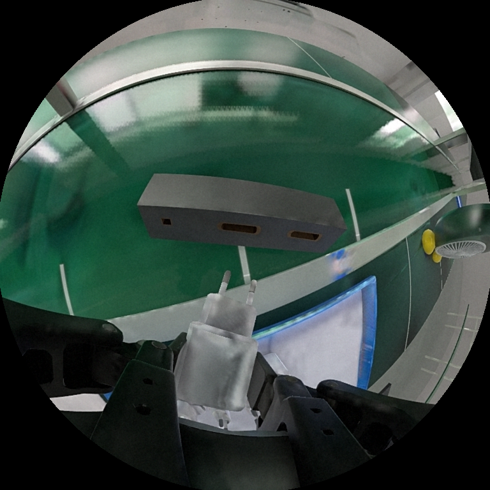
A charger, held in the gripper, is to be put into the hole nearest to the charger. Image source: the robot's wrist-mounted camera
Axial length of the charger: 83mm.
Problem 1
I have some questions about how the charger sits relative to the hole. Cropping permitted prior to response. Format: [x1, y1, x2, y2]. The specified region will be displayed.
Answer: [100, 190, 340, 430]
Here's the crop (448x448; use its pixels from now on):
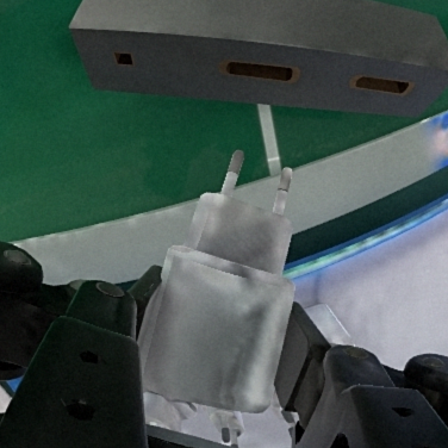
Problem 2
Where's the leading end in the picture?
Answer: [264, 159]
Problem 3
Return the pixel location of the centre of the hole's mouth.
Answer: [260, 70]
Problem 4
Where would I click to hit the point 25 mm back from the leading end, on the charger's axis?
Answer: [245, 225]
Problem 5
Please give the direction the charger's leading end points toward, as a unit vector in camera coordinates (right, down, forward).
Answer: [0.24, -0.79, 0.56]
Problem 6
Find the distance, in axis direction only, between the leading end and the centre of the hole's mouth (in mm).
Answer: 34.8
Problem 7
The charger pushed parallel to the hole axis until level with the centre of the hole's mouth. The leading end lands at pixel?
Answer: [263, 80]
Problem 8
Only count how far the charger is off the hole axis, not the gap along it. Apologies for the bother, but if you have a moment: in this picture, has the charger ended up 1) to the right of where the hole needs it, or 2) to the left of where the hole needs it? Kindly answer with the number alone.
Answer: 1
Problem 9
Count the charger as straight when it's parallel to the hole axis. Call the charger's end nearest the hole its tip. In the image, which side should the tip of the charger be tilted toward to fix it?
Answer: Left
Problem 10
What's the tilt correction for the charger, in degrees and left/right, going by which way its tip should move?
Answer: 15° left
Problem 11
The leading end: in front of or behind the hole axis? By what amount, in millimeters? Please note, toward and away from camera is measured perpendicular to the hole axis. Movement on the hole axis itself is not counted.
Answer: 6.6 mm behind
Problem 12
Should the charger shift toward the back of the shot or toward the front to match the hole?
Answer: Toward the front
